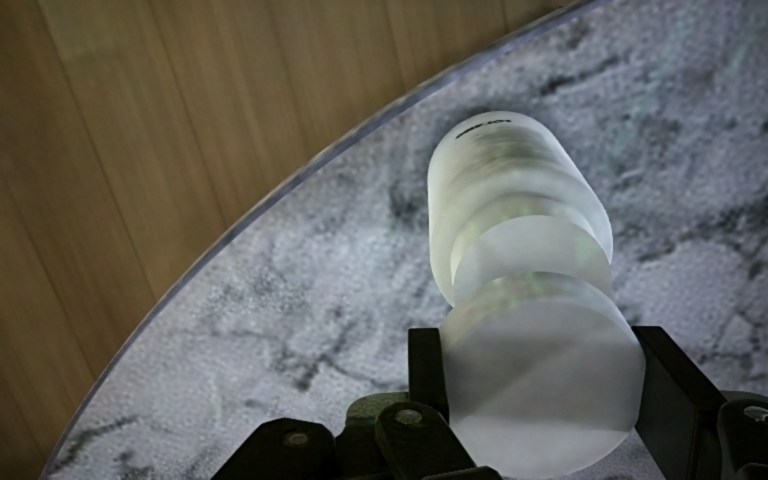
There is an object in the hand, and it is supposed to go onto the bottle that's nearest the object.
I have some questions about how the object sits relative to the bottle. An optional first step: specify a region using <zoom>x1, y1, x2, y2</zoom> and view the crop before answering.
<zoom>280, 80, 680, 480</zoom>
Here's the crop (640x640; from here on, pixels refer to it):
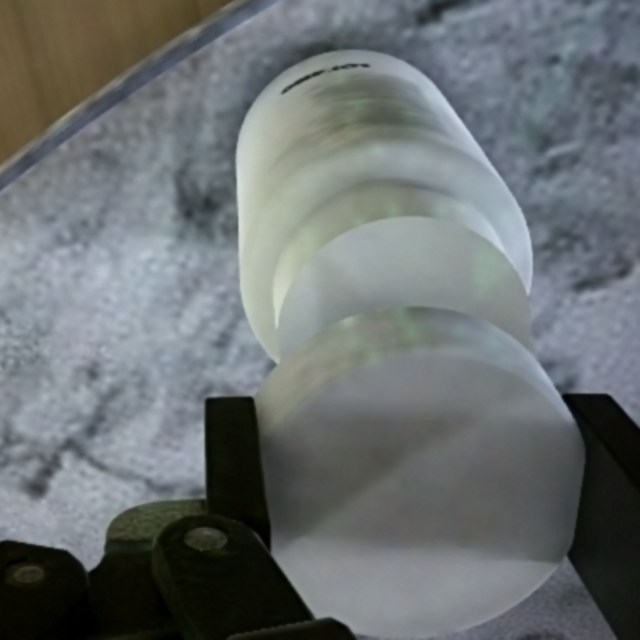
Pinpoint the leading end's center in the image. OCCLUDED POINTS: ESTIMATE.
(399, 452)
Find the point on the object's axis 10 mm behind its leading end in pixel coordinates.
(414, 490)
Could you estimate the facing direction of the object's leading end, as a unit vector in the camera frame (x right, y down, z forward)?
[0.00, -0.36, 0.93]
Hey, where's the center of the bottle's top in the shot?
(403, 334)
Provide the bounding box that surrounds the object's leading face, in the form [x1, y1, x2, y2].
[238, 304, 562, 586]
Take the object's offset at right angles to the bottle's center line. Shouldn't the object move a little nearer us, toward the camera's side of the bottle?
Yes
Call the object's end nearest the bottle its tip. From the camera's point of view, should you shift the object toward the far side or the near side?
The near side
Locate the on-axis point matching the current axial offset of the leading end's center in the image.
(426, 407)
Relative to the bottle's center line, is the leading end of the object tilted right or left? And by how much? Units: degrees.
3 degrees left
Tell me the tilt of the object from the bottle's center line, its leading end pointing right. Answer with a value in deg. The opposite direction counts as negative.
-3
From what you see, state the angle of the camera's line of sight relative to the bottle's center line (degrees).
28
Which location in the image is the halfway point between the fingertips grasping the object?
(398, 451)
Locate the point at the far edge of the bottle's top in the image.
(432, 438)
